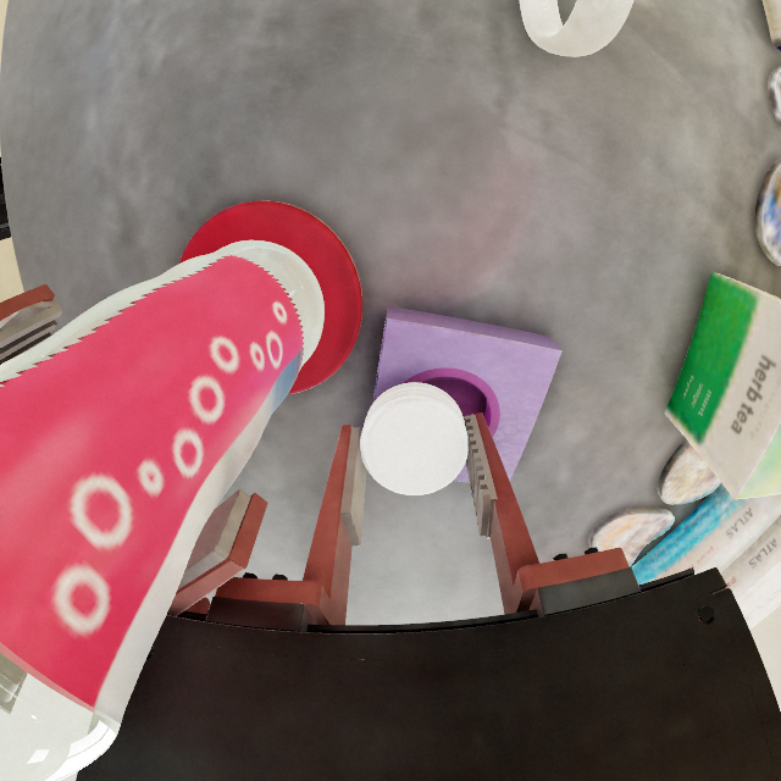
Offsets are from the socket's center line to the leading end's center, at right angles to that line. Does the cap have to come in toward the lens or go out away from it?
out
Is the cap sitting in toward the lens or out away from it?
in
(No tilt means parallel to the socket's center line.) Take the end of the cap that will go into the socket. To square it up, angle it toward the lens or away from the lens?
Toward the lens
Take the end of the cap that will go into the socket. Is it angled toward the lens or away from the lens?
Away from the lens
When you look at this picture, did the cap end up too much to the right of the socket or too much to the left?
left
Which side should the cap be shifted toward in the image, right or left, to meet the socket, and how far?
Right, 12 mm
